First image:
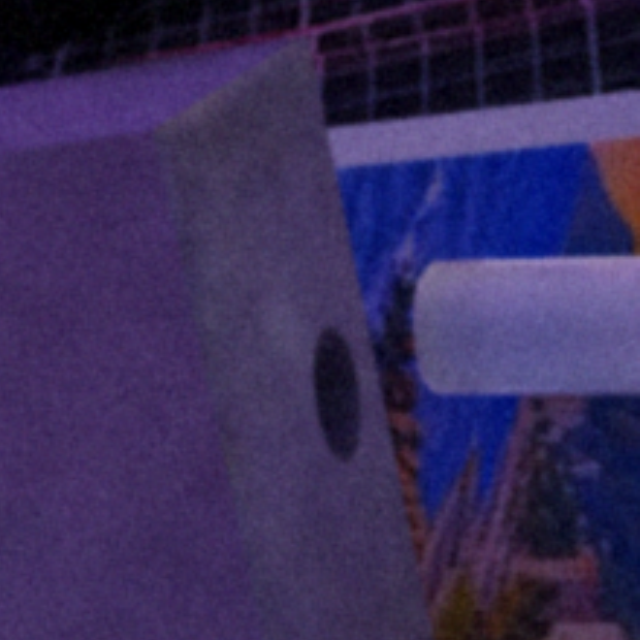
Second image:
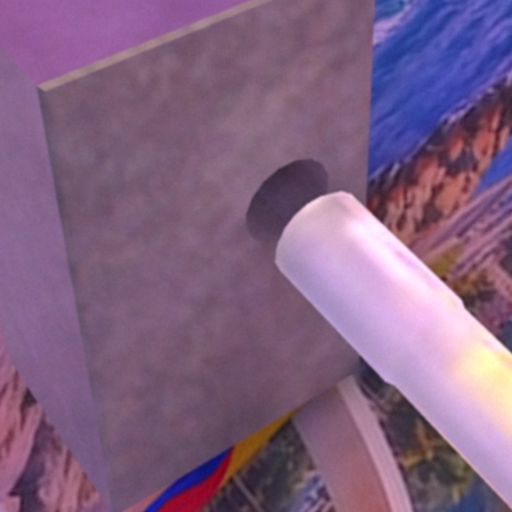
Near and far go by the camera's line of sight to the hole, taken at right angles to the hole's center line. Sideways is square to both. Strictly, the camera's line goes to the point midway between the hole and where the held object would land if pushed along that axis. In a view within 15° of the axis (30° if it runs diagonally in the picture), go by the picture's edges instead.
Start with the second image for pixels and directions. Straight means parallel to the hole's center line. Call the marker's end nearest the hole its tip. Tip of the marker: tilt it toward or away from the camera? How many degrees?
Away, 7°
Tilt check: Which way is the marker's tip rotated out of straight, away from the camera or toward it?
The tip is rotated 7° toward the camera.
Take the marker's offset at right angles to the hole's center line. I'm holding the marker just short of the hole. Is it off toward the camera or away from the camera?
It's off toward the camera.
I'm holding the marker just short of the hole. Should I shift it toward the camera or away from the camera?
I should shift it away from the camera.
